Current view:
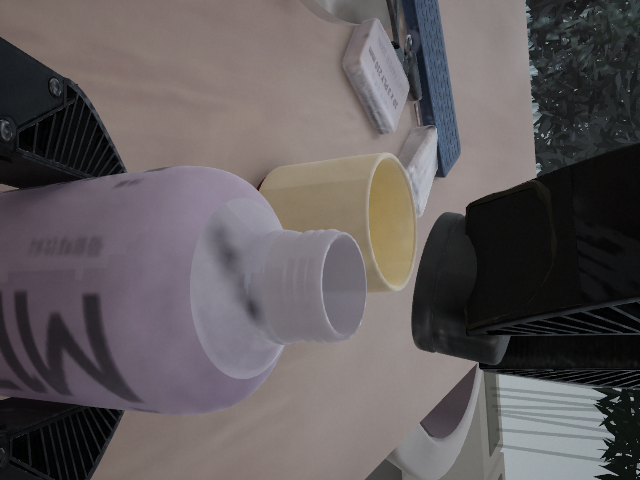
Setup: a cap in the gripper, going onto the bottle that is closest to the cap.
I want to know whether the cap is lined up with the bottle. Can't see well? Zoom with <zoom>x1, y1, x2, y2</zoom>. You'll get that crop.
<zoom>260, 180, 510, 430</zoom>
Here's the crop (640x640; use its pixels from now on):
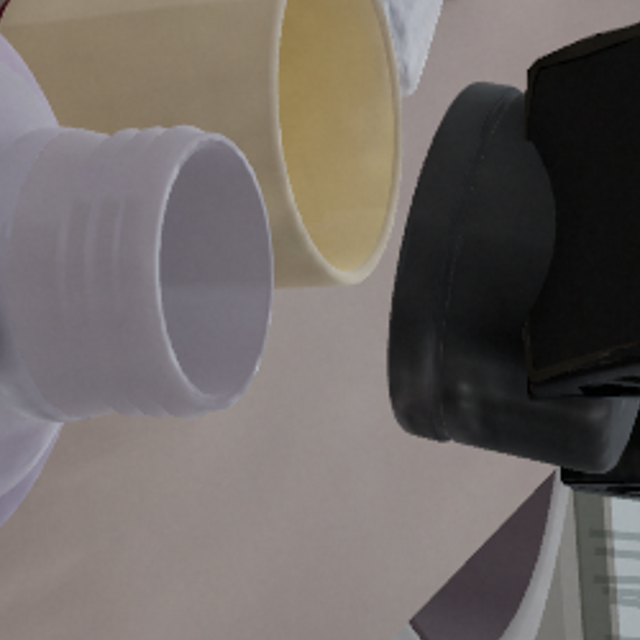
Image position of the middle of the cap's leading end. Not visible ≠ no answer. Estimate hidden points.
(443, 256)
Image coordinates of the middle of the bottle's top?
(218, 270)
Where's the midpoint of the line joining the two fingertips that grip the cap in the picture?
(524, 282)
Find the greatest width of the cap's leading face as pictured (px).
358 px
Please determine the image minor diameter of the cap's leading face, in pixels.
84 px
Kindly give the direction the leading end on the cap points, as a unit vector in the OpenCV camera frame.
[-0.89, -0.18, 0.42]
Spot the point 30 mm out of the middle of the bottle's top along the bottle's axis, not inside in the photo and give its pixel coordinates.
(568, 266)
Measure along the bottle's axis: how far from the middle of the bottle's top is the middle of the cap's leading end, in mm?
17 mm
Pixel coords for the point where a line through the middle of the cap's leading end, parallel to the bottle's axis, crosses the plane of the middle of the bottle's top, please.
(258, 259)
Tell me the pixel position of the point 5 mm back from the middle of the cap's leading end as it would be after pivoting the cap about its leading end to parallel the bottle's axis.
(500, 255)
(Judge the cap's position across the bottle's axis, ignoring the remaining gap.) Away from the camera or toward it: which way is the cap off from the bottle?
away
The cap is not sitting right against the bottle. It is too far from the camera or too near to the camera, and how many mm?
Too far from the camera, by 8 mm.
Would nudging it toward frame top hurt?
Yes
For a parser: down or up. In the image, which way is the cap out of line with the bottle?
up
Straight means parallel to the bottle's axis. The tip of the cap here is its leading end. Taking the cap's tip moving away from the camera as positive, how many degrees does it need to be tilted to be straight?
4.1°
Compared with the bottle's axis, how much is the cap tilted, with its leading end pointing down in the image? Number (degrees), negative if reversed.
-12.6
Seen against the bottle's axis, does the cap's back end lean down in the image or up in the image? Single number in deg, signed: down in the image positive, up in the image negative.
12.6
